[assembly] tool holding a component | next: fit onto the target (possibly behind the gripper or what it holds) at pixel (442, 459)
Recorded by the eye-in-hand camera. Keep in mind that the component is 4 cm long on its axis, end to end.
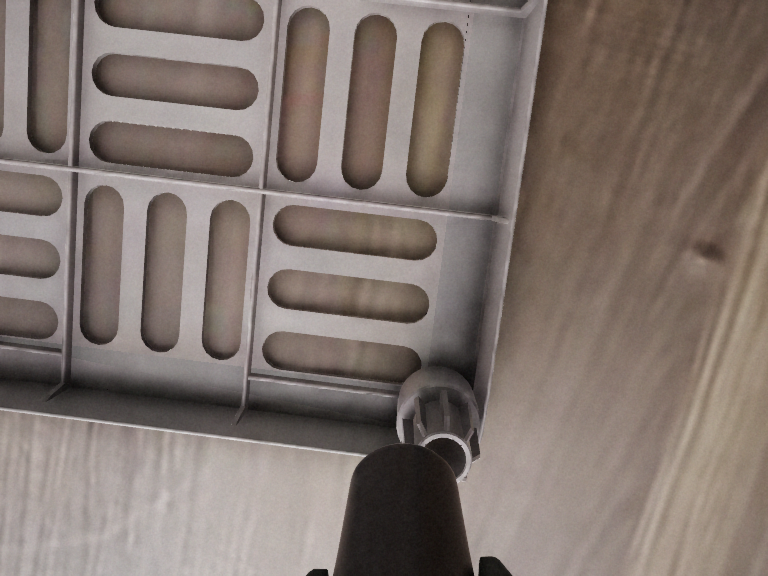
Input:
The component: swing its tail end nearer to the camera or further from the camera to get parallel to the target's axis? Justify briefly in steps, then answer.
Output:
Leading end at (403, 484)
20 mm back along its center line: (403, 558)
If it were straight, that would be at (402, 537)
The difference has a component of 22.7 px further from the camera
At about 5.13 px/mm, that's 22.7 / 5.13 = 4.4 mm
Its tail end leans asin(4.4 / 20) = 13° that way, so its leading end points nearer to the camera
Answer: nearer
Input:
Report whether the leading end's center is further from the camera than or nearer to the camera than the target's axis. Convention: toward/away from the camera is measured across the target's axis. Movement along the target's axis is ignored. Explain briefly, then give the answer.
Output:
Leading end at (403, 484), target at (442, 459)
Gap along the axis ≈ 18.8 mm
Pushed straight on, it lands at (404, 447)
Its miss has a component of 13.6 px nearer to the camera
Scale that way ≈ 3.87 px/mm
Offset = 13.6 / 3.87 = 3.5 mm
Answer: nearer
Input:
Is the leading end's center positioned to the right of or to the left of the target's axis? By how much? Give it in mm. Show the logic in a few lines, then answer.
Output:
Leading end at (403, 484), target at (442, 459)
Gap along the axis ≈ 18.8 mm
Pushed straight on, it lands at (404, 447)
Its miss has a component of 37.7 px to the left
Scale that way ≈ 4.08 px/mm
Offset = 37.7 / 4.08 = 9.2 mm
Answer: left, 9.2 mm
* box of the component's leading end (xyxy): [351, 440, 456, 525]
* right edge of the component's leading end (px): (456, 482)
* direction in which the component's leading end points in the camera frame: [0.03, -0.36, 0.93]
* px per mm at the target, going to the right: 4.1
